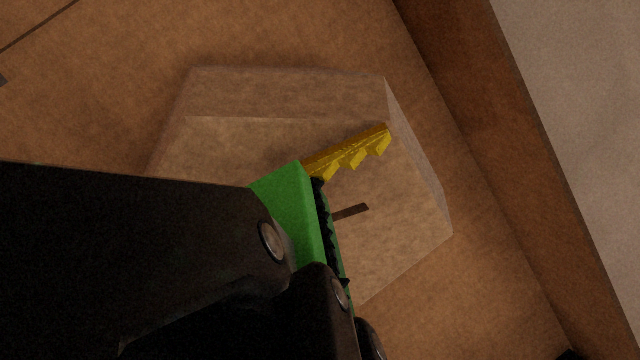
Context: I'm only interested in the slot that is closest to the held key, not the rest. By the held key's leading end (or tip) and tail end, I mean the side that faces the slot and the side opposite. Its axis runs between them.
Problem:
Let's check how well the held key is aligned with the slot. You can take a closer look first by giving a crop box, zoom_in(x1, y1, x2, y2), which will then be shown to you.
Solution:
zoom_in(130, 0, 480, 350)
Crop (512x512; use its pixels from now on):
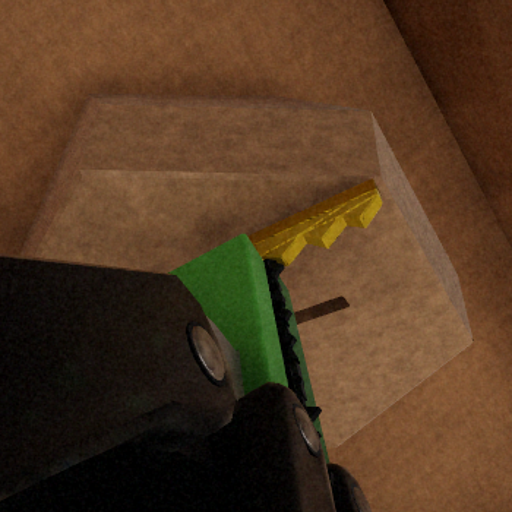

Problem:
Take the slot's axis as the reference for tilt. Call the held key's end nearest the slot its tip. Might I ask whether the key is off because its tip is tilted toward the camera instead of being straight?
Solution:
No

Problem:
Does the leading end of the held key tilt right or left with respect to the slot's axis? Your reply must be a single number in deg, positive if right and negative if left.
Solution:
-1

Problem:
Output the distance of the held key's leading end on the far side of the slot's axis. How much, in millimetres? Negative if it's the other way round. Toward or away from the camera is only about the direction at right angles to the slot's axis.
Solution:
-31
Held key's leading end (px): (242, 245)
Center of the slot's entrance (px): (235, 339)
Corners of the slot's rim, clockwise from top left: (131, 369), (342, 295), (350, 306), (141, 378)
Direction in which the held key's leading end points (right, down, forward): [-0.02, -0.57, 0.82]
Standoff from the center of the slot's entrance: 4 mm
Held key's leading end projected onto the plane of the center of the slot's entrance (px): (243, 228)
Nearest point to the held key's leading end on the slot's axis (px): (234, 356)
